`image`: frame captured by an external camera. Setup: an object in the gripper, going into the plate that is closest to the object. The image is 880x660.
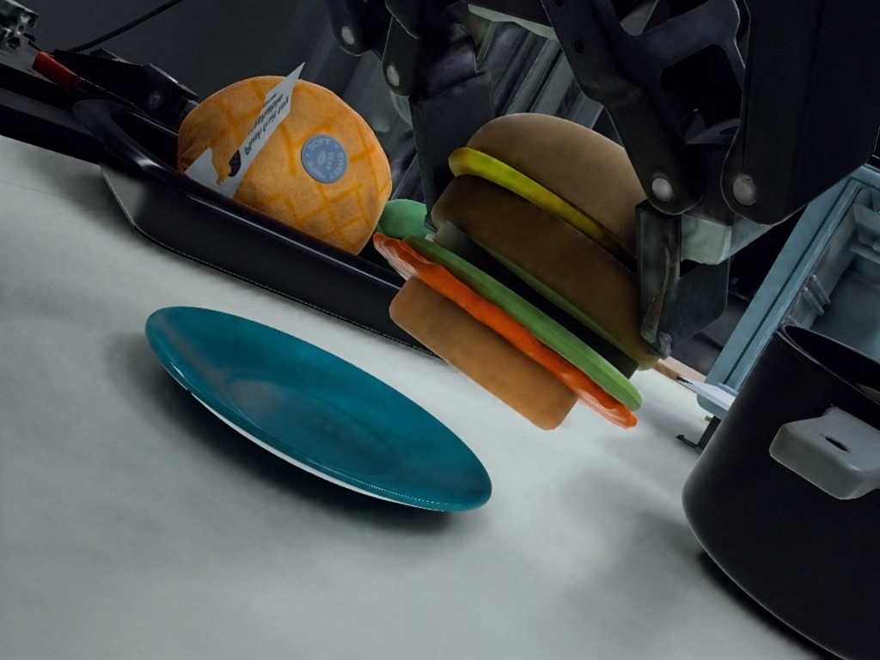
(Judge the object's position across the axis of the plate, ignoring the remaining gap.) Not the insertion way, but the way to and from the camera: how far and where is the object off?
8.9 mm too close to the camera

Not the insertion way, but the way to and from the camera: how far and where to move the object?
8.9 mm farther from the camera

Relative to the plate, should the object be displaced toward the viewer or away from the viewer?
Away from the viewer

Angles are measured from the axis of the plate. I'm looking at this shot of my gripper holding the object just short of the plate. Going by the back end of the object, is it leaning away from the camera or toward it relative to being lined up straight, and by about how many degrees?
Away from the camera, 9°

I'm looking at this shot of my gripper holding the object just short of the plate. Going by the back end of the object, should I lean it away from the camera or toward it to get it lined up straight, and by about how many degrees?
Toward the camera, 9°

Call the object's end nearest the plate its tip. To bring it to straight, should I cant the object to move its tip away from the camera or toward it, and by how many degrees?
Tip away from the camera, 9°

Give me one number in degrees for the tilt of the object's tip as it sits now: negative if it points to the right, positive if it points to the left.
+7°

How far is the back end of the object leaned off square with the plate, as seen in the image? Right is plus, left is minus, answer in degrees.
7°

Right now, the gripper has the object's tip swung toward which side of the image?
Left

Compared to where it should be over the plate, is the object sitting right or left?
right

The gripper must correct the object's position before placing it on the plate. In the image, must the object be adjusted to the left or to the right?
To the left
